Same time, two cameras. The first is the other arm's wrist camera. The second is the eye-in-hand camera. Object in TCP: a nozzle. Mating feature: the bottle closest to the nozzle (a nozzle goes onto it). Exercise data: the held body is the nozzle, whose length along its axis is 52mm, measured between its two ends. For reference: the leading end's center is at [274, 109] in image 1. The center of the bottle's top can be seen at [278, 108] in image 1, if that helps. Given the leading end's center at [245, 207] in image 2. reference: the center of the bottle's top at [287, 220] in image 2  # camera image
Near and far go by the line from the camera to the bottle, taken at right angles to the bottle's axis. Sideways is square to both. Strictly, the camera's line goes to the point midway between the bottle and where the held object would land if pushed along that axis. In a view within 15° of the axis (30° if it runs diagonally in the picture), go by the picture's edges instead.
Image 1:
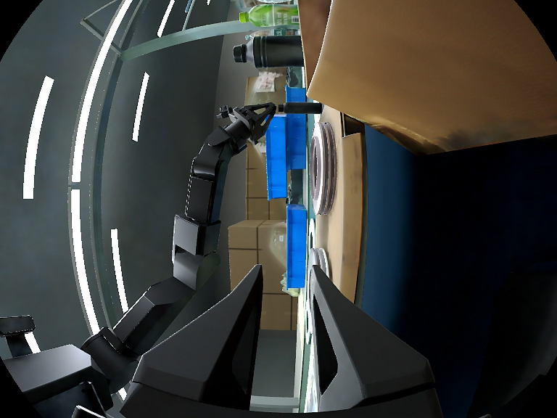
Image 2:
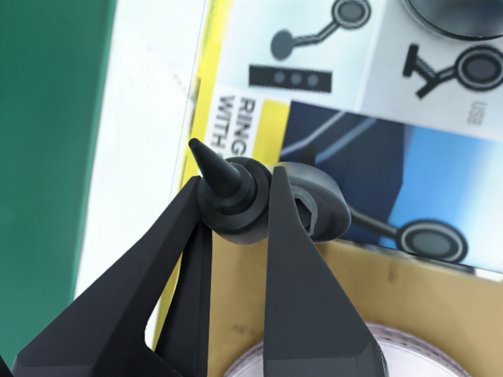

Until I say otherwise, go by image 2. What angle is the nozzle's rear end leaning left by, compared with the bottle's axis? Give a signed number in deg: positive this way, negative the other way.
4.9
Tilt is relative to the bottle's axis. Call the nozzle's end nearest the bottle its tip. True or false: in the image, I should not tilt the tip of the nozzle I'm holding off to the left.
False
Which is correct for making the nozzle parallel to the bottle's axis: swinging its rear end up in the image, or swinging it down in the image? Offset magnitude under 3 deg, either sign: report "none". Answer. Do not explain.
Down
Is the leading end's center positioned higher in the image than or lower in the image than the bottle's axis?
Higher
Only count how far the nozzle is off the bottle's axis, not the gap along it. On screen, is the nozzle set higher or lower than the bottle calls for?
higher
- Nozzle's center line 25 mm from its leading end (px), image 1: [266, 106]
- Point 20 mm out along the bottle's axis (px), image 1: [270, 108]
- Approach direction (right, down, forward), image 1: [1.00, 0.00, -0.04]
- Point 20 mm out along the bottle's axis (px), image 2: [283, 232]
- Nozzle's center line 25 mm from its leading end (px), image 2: [225, 183]
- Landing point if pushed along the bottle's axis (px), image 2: [250, 202]
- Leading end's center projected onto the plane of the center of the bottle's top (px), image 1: [278, 109]
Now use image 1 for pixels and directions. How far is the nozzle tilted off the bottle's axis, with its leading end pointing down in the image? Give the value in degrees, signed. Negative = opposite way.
17.8
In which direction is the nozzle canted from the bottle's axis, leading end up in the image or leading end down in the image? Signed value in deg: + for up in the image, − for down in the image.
-17.8
